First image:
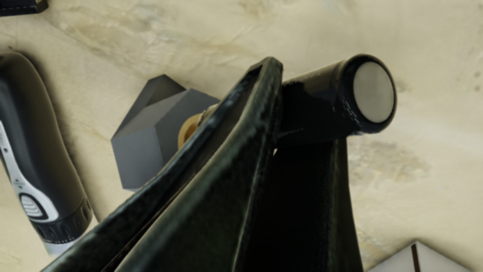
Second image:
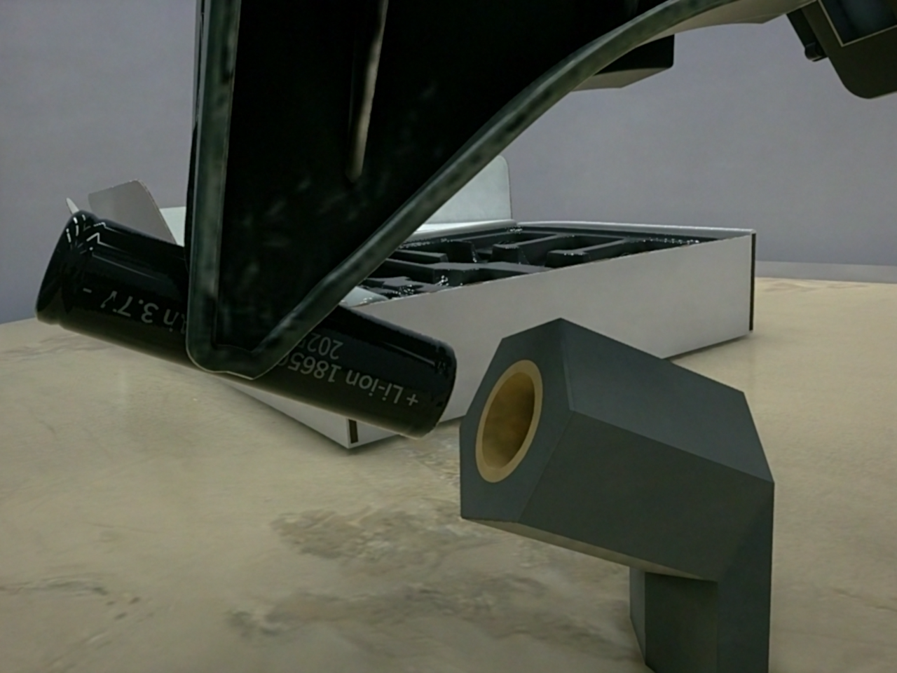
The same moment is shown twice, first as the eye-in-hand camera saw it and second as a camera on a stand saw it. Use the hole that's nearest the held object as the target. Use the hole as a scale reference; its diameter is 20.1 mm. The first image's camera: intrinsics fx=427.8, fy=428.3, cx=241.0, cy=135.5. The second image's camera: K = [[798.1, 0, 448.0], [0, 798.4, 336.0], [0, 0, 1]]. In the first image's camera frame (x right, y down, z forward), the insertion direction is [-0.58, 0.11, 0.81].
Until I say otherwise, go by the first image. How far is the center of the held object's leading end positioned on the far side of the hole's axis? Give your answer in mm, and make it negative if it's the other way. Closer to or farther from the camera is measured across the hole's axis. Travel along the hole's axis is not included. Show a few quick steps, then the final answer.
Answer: The first image: leading end at (218, 131), hole at (206, 144)
The second image: leading end at (437, 393), hole at (507, 420)
Let g be the gap along the axis, d the offset away from the first image's camera, and s the offset downward in the first image
s ≈ -4.0 mm
In the first image it looks 4.8 mm out along the axis: 0.52 g + 0.86 d + 0.02 s = 4.8
In the second image it looks 13.6 mm out along the axis: 0.9 g + 0.33 d + 0.29 s = 13.6
Solving: g = 18.4 mm, d = -5.5 mm
=> -5.5
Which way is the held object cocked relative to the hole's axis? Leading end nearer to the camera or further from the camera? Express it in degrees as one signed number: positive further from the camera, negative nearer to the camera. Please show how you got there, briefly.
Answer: Leading end at (218, 131)
50 mm back along its center line: (320, 107)
If it were straight, that would be at (322, 107)
The difference has a component of 1.6 px nearer to the camera
At about 2.72 px/mm, that's 1.6 / 2.72 = 0.6 mm
Its tail end leans asin(0.6 / 50) = 1° that way, so its leading end points further from the camera
=> 1
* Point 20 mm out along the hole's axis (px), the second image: (417, 389)
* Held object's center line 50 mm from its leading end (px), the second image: (164, 297)
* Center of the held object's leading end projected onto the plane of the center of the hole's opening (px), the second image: (522, 422)
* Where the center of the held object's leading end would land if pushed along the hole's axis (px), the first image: (192, 137)
